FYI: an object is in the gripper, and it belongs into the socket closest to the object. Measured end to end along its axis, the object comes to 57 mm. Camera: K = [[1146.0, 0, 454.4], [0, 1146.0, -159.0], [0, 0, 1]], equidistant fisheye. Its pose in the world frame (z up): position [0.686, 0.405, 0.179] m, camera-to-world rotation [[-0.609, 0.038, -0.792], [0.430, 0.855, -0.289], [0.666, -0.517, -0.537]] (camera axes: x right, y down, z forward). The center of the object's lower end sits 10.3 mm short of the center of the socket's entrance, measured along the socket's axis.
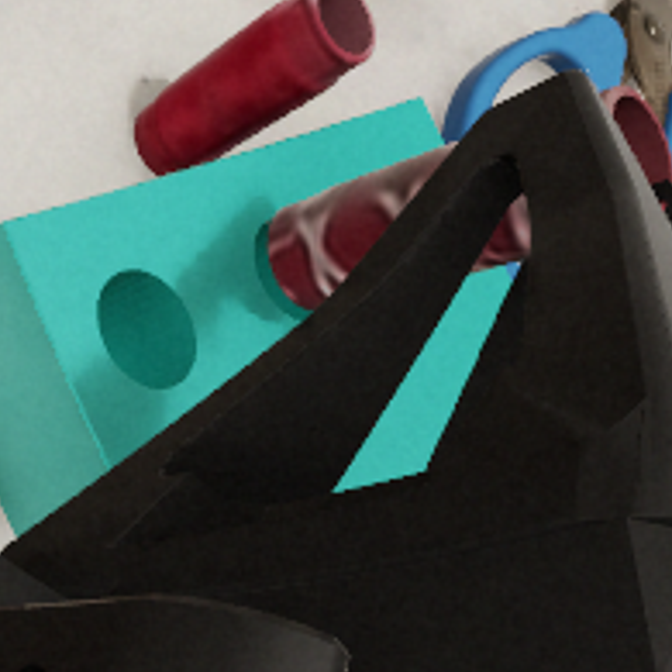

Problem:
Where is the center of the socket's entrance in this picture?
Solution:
[296, 268]

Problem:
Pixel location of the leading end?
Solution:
[302, 259]

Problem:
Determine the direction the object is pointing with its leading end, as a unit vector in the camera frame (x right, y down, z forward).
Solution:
[-0.74, 0.43, 0.52]

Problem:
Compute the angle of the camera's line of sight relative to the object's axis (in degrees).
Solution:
43 degrees

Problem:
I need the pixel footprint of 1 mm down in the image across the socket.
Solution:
6.6

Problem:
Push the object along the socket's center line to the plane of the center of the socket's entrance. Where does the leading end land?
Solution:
[261, 277]

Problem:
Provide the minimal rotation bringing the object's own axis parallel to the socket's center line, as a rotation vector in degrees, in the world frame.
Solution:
[6, 3, 0]

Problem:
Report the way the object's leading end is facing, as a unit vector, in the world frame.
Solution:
[0.05, -0.10, -0.99]

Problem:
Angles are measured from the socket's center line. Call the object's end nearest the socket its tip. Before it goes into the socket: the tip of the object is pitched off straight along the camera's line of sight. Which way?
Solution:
Toward the lens

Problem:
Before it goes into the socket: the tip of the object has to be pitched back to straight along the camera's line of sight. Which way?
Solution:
Away from the lens

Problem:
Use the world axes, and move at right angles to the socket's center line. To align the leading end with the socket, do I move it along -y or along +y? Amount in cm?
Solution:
+y, 0.08 cm

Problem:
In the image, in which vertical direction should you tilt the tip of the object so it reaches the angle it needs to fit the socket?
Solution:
Down

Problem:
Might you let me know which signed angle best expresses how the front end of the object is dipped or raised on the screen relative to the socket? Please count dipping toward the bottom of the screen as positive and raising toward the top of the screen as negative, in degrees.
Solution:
-6°

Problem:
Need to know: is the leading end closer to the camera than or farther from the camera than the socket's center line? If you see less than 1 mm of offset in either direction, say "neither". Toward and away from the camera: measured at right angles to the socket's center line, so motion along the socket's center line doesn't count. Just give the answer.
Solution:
Closer
